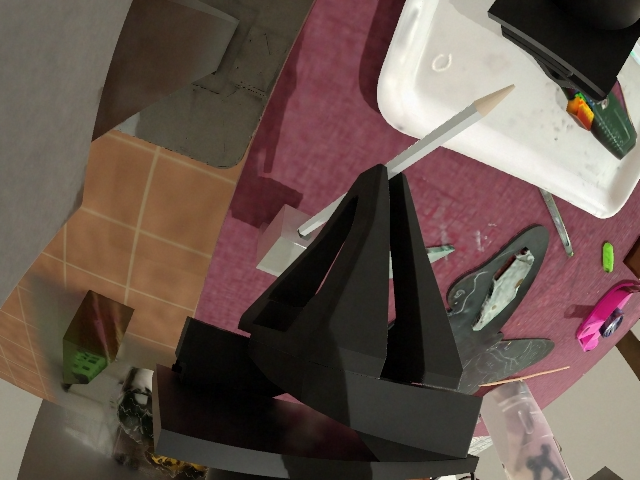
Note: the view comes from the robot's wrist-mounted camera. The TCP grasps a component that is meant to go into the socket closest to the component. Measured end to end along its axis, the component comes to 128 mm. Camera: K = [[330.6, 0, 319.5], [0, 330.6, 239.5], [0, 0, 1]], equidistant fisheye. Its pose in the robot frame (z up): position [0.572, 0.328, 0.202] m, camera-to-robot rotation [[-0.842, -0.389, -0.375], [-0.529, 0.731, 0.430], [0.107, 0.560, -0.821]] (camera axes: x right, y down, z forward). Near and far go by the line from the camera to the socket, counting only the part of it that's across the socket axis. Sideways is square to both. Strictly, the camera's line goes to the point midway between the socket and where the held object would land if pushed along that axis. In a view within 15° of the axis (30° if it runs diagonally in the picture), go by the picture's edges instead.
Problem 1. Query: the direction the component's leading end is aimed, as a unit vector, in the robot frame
[0.01, 0.84, -0.54]
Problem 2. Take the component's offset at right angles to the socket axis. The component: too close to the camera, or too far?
Too close
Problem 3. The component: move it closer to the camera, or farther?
Farther
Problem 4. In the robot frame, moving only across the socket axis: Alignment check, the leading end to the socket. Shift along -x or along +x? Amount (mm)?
-x, 4.7 mm
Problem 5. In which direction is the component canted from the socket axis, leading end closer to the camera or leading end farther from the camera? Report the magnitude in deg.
Farther, 17 degrees
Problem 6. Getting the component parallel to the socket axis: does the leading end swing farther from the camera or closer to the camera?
Closer
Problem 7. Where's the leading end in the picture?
(303, 230)
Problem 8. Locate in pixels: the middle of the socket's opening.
(304, 233)
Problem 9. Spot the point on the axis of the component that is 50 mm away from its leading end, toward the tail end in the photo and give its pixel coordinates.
(358, 191)
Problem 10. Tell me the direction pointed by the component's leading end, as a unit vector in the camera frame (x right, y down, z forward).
[-0.51, 0.31, 0.80]
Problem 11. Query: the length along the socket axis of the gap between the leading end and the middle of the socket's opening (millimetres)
7.7 mm
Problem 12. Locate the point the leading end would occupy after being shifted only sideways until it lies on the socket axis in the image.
(311, 225)
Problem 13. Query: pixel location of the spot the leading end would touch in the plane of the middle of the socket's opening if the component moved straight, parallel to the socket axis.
(296, 238)
